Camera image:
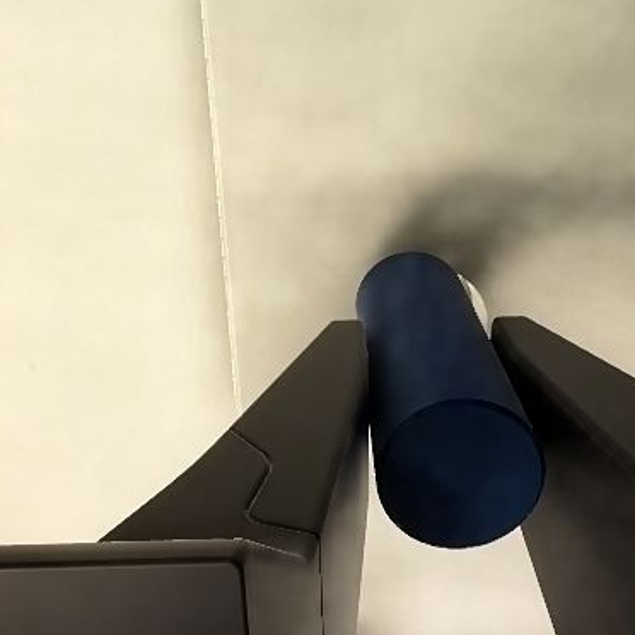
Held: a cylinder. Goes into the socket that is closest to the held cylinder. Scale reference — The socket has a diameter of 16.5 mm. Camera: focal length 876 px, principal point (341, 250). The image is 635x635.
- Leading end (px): (410, 303)
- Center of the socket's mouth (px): (431, 323)
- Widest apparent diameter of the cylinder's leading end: 110 px
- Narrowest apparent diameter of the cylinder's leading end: 102 px
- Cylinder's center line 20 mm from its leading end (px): (426, 356)
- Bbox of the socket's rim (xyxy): [376, 268, 486, 376]
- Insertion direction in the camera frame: [0.00, -0.12, 0.99]
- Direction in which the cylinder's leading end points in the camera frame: [-0.02, -0.29, 0.96]
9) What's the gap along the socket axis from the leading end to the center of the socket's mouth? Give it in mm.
Unclear from nearly end-on: probably 0 to 15 mm. A side view would settle it.
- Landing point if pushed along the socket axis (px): (408, 300)
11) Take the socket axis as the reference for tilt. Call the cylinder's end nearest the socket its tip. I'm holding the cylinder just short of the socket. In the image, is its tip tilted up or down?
Up
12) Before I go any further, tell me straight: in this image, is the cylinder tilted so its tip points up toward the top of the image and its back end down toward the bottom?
Yes
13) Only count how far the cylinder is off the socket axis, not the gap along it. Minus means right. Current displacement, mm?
4 mm
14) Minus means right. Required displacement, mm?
-4 mm
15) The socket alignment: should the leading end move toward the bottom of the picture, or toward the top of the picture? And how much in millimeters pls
4 mm down
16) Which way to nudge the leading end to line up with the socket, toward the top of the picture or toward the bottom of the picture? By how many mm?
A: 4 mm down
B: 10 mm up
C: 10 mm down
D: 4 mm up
A
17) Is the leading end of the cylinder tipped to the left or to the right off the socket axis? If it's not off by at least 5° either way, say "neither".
neither
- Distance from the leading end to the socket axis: 5 mm
